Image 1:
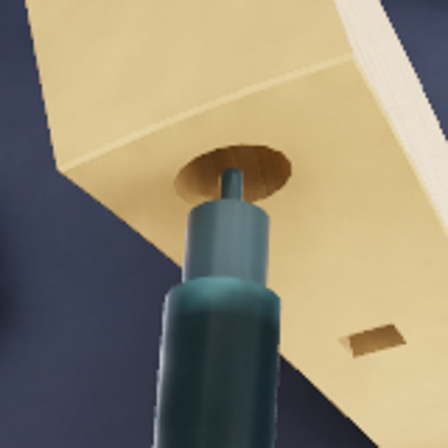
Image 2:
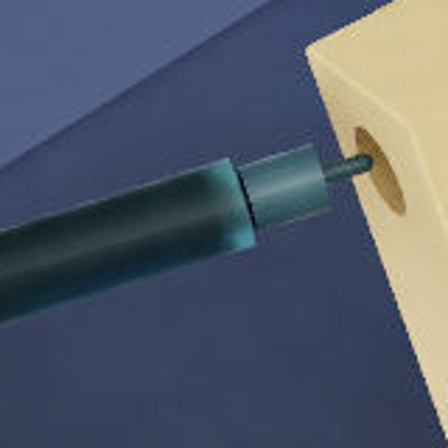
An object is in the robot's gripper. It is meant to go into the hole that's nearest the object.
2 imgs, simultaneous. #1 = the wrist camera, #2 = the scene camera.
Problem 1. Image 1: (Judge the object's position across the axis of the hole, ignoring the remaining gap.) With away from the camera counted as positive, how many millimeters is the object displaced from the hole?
-1.9 mm

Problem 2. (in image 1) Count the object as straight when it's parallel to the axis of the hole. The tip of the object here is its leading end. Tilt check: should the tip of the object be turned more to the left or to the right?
left

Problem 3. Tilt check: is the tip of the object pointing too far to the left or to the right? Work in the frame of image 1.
right

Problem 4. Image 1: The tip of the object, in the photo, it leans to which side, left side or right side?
right
